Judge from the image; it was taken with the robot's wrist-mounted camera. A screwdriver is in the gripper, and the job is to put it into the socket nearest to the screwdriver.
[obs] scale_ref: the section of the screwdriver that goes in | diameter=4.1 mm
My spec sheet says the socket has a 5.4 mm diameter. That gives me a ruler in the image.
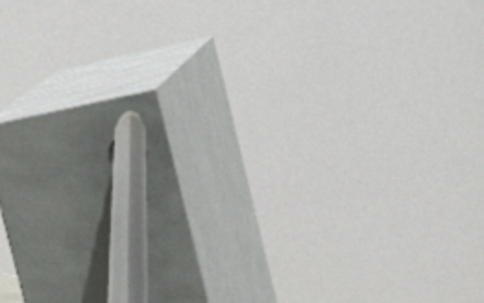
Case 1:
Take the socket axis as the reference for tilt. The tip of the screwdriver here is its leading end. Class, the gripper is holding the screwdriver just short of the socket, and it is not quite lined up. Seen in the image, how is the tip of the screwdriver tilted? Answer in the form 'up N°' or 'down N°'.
up 8°
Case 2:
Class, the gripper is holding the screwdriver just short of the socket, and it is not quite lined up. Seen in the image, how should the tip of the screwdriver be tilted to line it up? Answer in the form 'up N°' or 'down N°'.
down 8°
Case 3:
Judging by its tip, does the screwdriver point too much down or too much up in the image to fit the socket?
up
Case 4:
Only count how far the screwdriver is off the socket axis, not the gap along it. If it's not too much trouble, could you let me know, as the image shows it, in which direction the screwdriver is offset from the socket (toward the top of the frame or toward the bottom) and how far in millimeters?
Toward the top of the frame, 5 mm
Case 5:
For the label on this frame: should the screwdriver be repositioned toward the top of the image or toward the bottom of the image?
Bottom
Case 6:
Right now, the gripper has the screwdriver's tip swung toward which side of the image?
Left
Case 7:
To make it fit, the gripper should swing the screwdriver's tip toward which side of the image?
Right
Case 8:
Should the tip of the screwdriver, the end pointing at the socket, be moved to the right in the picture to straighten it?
Yes
